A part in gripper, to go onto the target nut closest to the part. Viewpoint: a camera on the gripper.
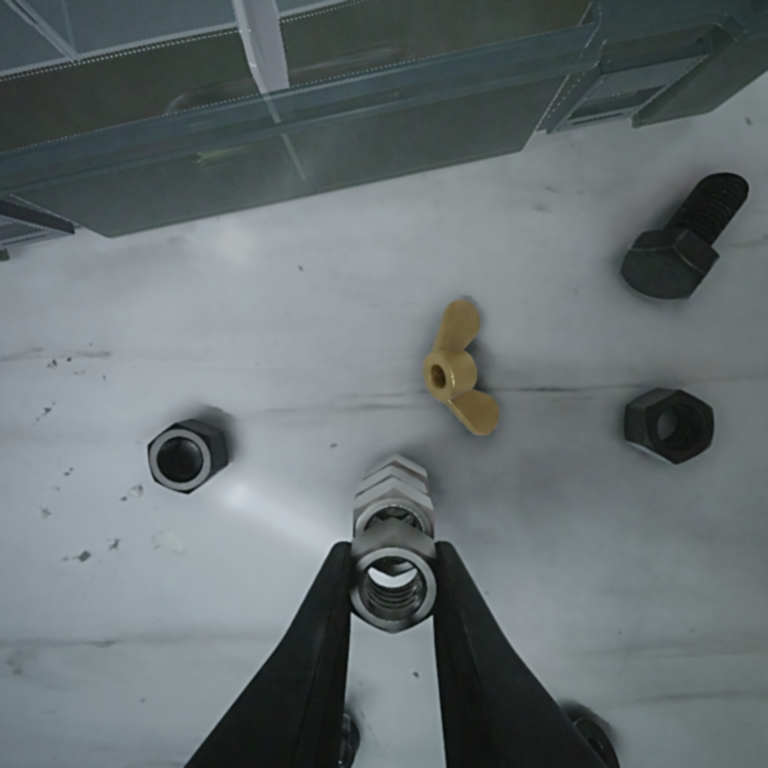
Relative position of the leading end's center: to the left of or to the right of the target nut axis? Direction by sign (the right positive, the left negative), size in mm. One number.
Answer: -0.1
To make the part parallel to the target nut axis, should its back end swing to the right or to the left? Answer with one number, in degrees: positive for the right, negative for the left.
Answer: 0
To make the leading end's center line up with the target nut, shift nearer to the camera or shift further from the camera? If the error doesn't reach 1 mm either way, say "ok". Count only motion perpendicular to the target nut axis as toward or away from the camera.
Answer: nearer
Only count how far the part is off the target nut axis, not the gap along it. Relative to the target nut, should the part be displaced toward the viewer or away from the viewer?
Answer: Toward the viewer
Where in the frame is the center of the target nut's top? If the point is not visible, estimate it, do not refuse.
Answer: x=392, y=535
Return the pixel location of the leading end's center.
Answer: x=392, y=560
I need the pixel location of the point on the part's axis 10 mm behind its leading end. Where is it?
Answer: x=392, y=583
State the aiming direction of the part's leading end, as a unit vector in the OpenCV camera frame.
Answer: [0.03, -0.10, 1.00]
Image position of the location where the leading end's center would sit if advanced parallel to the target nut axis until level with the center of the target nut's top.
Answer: x=392, y=558
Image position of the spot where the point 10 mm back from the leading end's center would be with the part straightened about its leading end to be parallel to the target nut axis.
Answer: x=392, y=582
